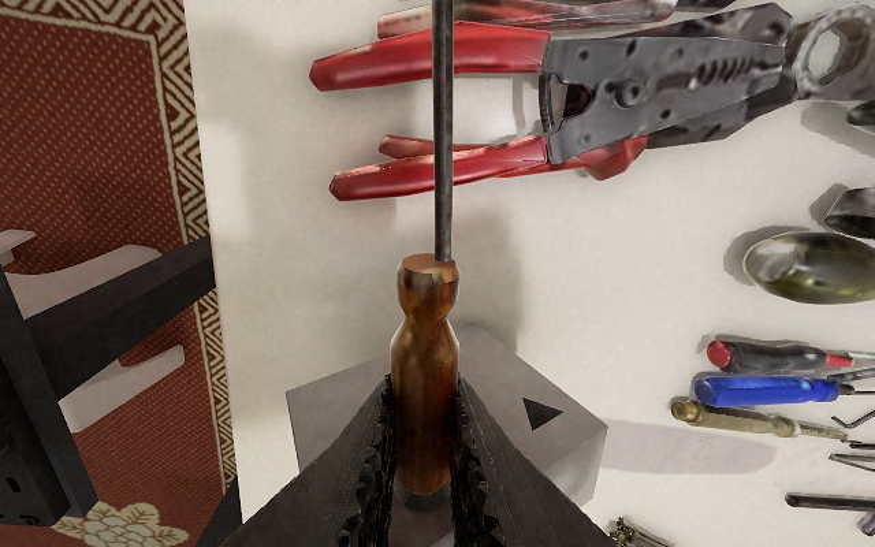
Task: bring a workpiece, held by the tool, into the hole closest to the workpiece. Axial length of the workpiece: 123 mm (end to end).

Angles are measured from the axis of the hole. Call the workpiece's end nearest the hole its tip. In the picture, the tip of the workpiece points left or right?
left
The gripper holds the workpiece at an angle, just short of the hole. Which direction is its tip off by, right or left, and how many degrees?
Left, 5 degrees
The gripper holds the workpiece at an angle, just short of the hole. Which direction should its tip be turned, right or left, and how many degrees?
Right, 5 degrees
